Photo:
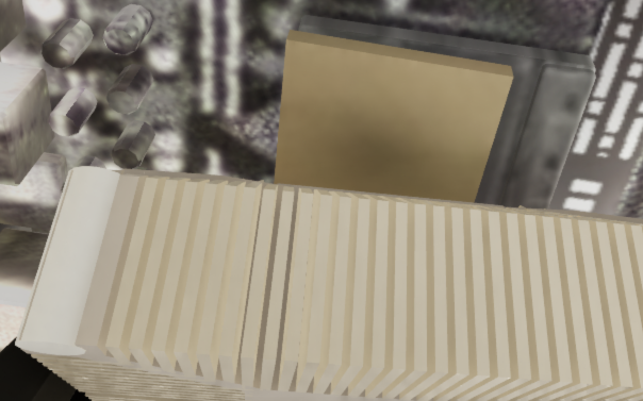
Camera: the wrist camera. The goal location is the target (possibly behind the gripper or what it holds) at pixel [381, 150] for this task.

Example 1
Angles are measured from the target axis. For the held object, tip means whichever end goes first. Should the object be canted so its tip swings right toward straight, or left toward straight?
Right
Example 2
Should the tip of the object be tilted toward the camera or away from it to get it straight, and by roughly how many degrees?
Away from the camera, 25°
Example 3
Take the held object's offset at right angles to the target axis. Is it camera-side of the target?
Yes.
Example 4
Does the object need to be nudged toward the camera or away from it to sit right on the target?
Away from it
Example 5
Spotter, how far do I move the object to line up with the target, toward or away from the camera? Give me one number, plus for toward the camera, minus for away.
-1 mm
